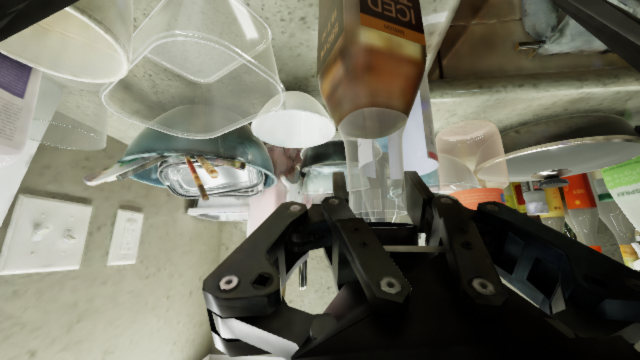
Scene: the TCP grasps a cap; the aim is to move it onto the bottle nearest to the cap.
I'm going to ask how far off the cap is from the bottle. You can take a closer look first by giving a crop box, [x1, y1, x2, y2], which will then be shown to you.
[290, 160, 420, 290]
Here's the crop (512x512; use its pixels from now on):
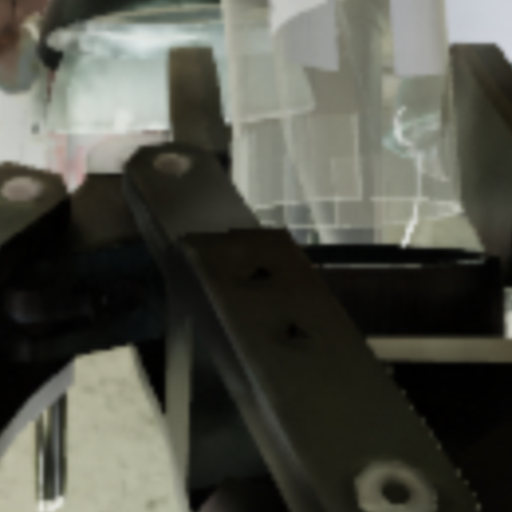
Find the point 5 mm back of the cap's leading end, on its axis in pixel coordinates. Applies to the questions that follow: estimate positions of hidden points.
(353, 287)
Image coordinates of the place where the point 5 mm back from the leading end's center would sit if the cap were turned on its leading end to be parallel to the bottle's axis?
(354, 287)
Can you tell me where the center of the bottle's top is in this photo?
(346, 213)
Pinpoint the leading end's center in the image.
(352, 252)
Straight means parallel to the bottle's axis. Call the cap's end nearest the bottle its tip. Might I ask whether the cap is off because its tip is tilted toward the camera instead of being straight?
Yes
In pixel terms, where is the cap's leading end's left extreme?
(210, 250)
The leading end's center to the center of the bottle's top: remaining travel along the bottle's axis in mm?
7 mm
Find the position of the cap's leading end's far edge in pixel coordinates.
(352, 241)
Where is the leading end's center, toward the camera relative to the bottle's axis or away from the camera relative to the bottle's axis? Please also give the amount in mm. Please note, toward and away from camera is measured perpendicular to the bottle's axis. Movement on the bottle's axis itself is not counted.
Unclear from this view: somewhere between 29 mm toward and 9 mm toward. A closer look or another angle would help.
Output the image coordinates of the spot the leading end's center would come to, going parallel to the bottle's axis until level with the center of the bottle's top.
(349, 202)
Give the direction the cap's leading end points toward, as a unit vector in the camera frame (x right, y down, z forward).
[-0.01, -1.00, 0.08]
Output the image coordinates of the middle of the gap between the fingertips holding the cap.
(324, 100)
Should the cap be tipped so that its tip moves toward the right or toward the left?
Its tip should move toward the left.
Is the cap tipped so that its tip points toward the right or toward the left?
Its tip points toward the right.
